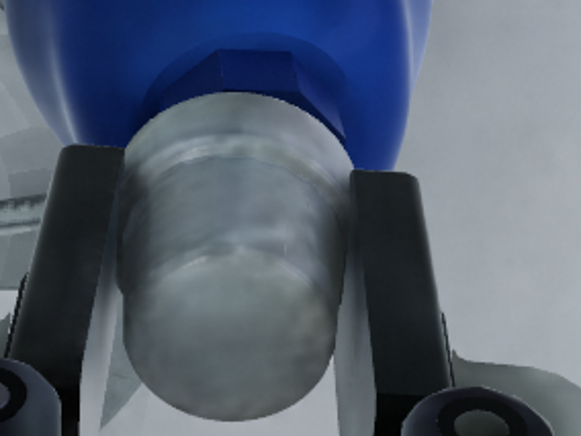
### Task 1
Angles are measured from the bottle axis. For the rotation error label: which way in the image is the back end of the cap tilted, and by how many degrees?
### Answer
Left, 6°

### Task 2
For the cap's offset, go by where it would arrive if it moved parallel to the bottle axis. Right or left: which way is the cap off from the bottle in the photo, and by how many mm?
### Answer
Left, 2 mm

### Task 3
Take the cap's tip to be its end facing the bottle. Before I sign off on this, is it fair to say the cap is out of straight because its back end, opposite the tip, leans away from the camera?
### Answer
No
